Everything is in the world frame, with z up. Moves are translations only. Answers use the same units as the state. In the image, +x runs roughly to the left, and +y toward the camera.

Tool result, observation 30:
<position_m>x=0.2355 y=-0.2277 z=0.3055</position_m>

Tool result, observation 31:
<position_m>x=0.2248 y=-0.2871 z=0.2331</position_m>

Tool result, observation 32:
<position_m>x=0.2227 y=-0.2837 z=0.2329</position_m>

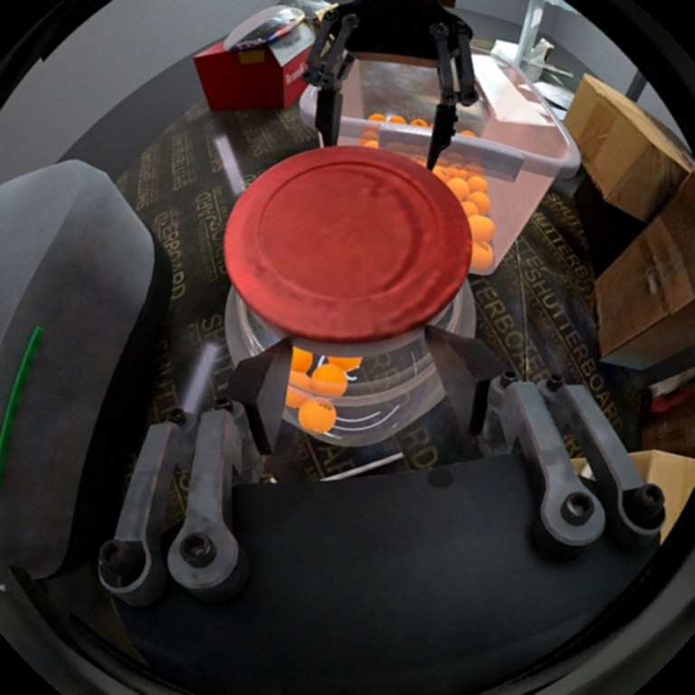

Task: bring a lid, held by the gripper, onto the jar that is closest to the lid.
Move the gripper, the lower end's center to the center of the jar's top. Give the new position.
x=0.2235 y=-0.2753 z=0.2150
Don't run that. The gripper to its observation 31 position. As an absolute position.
x=0.2248 y=-0.2871 z=0.2331
